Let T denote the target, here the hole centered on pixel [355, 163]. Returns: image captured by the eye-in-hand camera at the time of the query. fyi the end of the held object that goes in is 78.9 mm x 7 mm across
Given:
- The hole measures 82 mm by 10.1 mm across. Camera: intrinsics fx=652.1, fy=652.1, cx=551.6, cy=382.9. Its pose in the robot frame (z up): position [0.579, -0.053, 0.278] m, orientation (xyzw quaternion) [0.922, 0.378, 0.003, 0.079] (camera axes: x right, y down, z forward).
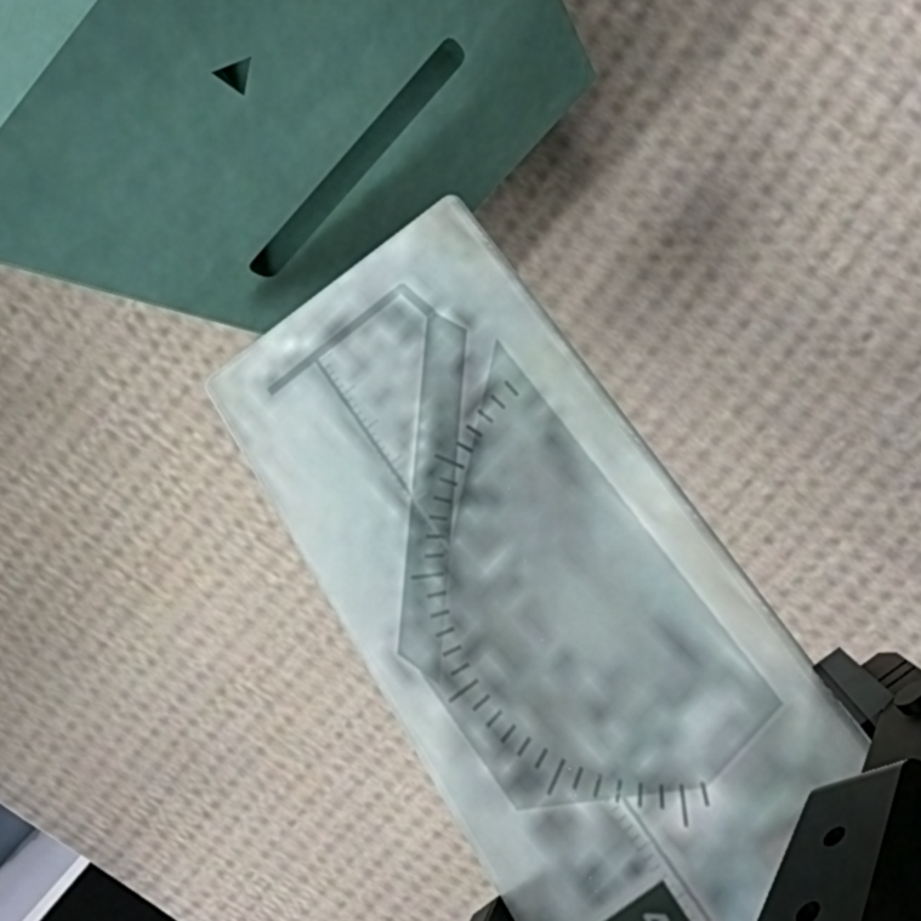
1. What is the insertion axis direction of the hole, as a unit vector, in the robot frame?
[-0.92, 0.00, -0.38]
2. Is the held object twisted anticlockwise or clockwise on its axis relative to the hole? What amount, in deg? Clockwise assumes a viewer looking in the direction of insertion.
8.2 degrees clockwise
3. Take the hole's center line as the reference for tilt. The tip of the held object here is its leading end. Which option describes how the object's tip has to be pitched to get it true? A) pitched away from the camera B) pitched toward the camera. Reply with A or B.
A
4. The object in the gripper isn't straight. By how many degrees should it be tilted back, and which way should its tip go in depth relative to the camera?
4.2°, tip away from the camera
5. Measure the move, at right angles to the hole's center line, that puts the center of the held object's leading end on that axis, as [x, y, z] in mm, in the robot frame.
[3.0, 24.9, -7.3]
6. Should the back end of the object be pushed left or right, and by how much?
Right, 5.6°
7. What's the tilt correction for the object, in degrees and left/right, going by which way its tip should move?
5.6° left
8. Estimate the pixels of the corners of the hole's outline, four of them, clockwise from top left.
[450, 32], [468, 56], [272, 279], [244, 269]
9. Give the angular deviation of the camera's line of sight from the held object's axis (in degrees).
58.3
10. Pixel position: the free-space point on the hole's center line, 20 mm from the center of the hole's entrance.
[397, 209]
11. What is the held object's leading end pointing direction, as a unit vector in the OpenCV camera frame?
[-0.57, -0.78, 0.25]
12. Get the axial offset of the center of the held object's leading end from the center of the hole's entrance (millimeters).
27.0
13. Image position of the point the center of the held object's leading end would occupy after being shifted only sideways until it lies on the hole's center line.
[413, 226]
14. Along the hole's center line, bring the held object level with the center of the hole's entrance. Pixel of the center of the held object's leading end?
[275, 221]
